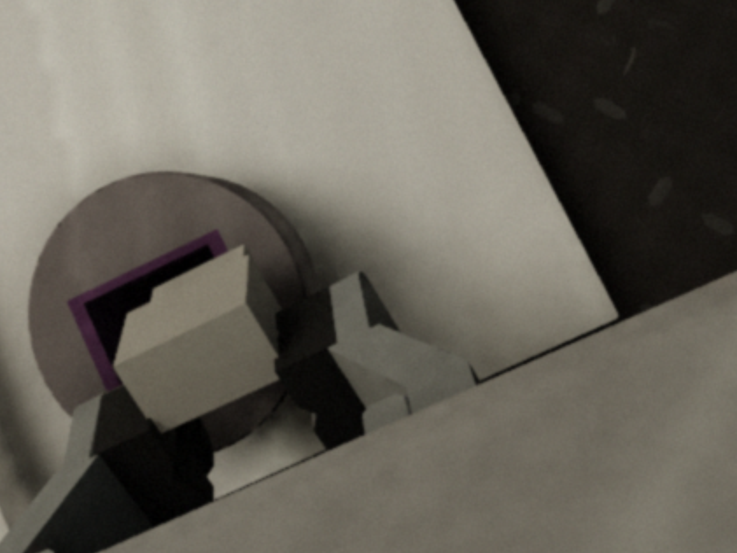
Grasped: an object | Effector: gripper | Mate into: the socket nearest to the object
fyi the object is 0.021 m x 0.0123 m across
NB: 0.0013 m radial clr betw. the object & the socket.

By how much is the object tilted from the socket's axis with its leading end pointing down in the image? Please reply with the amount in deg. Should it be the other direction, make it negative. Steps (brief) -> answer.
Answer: Leading end at (210, 287)
20 mm back along its center line: (203, 349)
If it were straight, that would be at (185, 296)
The difference has a component of 54.0 px down in the image
At about 7.11 px/mm, that's 54.0 / 7.11 = 7.6 mm
Its tail end leans asin(7.6 / 20) = 22° that way, so its leading end points up in the image
Answer: -22

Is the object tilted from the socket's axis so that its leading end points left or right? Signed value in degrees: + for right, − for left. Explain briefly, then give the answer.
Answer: Leading end at (210, 287)
20 mm back along its center line: (203, 349)
If it were straight, that would be at (185, 296)
The difference has a component of 15.0 px right
At about 6.94 px/mm, that's 15.0 / 6.94 = 2.2 mm
Its tail end leans asin(2.2 / 20) = 6° that way, so its leading end points left
Answer: -6

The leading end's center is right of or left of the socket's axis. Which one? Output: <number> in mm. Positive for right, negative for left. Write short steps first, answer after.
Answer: Leading end at (210, 287), socket at (163, 314)
Gap along the axis ≈ 7.1 mm
Pushed straight in, it lands at (218, 284)
Its miss has a component of 54.7 px right
Scale that way ≈ 5.95 px/mm
Offset = 54.7 / 5.95 = 9.2 mm
Answer: 9.2

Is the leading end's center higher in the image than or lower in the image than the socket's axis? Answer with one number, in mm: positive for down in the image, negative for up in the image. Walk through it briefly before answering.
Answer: Leading end at (210, 287), socket at (163, 314)
Gap along the axis ≈ 7.1 mm
Pushed straight in, it lands at (218, 284)
Its miss has a component of 31.6 px up in the image
Scale that way ≈ 6.1 px/mm
Offset = 31.6 / 6.1 = 5.2 mm
Answer: -5.2

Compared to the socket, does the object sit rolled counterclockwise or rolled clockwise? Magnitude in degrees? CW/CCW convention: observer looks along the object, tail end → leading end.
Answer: Counterclockwise, 1°

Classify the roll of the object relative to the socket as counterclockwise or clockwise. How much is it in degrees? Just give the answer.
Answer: Counterclockwise, 1°
